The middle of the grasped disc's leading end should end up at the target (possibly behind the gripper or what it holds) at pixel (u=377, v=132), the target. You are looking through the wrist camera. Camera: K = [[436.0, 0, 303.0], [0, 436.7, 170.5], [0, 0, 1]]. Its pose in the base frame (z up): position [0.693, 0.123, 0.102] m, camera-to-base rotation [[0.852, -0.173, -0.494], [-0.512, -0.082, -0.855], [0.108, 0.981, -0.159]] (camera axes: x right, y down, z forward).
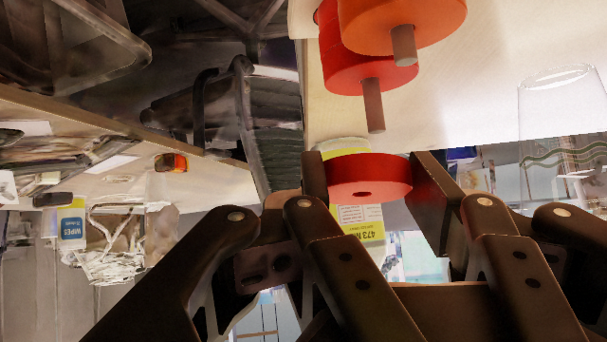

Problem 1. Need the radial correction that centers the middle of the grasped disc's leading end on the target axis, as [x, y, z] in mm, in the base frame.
[7.2, -3.0, 0.0]
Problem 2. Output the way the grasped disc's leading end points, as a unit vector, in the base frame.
[-0.01, -0.16, -0.99]
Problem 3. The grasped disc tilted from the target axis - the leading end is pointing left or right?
Right
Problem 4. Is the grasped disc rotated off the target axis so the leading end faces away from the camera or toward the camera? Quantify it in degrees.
Away, 8.8 degrees
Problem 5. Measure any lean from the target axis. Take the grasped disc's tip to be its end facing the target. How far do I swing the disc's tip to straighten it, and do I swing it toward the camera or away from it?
8.8°, toward the camera
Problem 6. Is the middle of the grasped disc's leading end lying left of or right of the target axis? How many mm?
Left, 7.8 mm
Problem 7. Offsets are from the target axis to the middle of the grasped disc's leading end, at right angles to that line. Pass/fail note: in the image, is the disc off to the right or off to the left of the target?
Off to the left
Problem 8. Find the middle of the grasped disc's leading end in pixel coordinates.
(361, 168)
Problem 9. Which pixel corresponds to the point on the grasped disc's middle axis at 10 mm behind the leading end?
(363, 193)
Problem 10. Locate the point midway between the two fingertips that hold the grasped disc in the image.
(361, 173)
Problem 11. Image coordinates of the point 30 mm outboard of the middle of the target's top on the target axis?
(388, 210)
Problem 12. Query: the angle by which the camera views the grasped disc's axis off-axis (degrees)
72.8 degrees
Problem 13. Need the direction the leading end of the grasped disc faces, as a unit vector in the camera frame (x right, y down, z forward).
[-0.03, -0.95, 0.30]
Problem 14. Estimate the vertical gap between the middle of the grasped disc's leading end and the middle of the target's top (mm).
13.0 mm
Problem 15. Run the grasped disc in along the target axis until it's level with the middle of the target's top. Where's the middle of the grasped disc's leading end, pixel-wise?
(356, 135)
